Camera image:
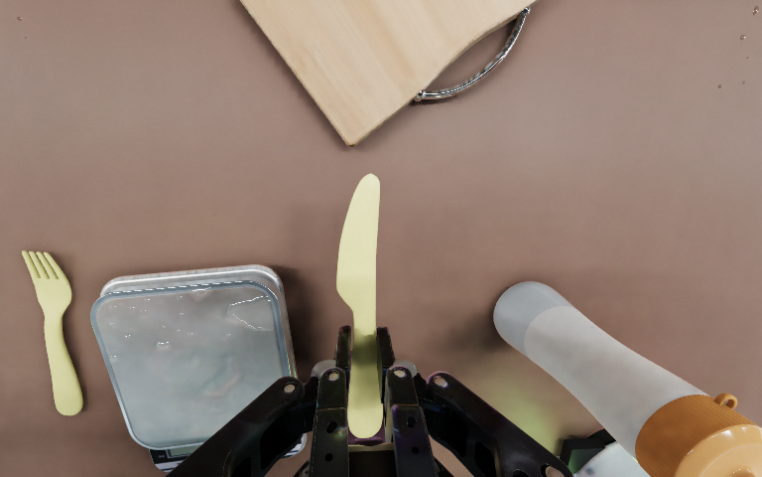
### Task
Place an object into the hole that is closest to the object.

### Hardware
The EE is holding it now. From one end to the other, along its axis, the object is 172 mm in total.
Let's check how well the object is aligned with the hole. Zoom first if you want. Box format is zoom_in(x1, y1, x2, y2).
zoom_in(280, 307, 450, 477)
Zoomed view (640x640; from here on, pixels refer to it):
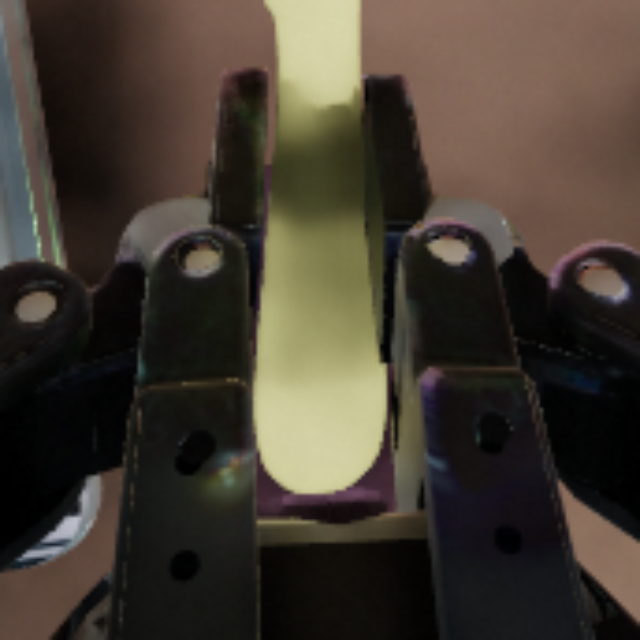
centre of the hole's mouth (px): [320, 510]
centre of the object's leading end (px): [320, 489]
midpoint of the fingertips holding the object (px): [321, 134]
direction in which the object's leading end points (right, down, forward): [-0.02, 0.98, 0.21]
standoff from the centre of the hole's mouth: 0.1 mm
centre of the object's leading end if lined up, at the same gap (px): [320, 509]
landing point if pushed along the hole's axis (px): [320, 489]
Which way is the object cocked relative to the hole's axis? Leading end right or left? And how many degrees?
0°
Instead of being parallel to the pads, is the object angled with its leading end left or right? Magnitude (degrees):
right, 1°
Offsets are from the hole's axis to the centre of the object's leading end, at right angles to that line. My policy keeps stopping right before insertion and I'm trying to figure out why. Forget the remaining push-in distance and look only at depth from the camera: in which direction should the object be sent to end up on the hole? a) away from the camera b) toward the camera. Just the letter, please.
b
